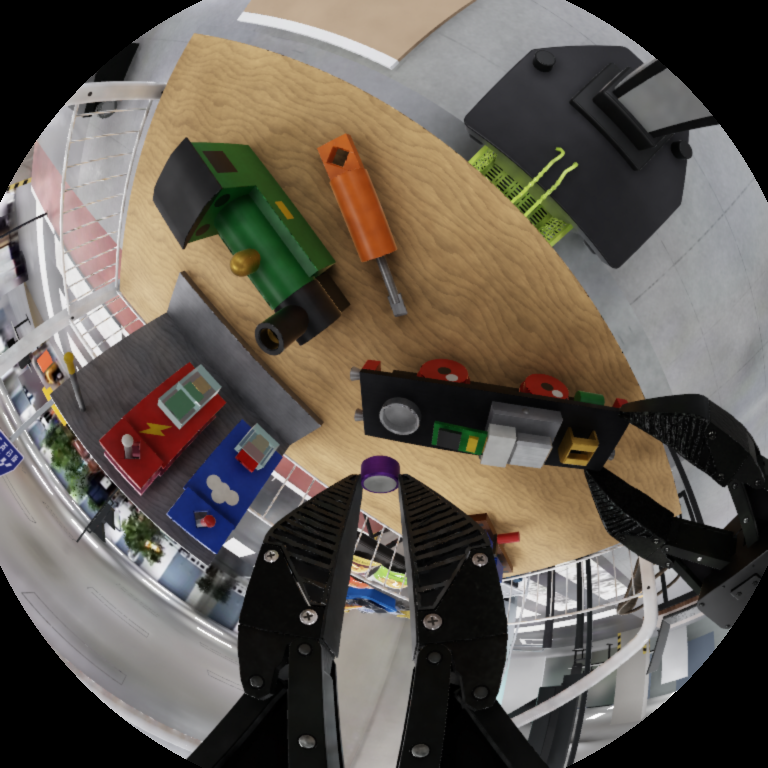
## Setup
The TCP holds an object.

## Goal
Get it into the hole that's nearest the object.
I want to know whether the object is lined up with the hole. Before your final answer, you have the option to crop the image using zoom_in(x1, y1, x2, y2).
zoom_in(310, 360, 460, 510)
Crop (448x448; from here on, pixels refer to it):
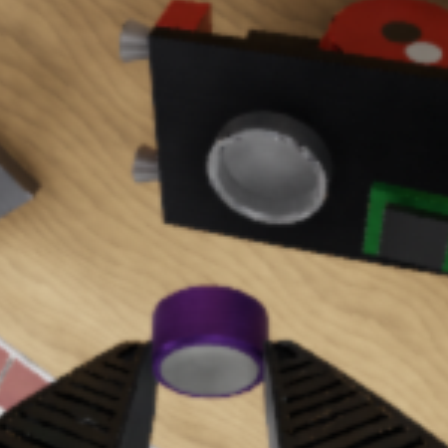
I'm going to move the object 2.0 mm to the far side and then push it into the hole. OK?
Not yet. Swing the object's tail end 17° left, pivoting on its leading end. Then make that move, and push it straight in.
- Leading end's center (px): [210, 316]
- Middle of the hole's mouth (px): [266, 179]
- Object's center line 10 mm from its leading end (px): [209, 371]
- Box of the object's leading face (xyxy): [152, 282, 268, 347]
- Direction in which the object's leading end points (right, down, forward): [0.01, -0.63, 0.77]
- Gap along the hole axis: 35.4 mm
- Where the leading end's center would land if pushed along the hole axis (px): [268, 171]
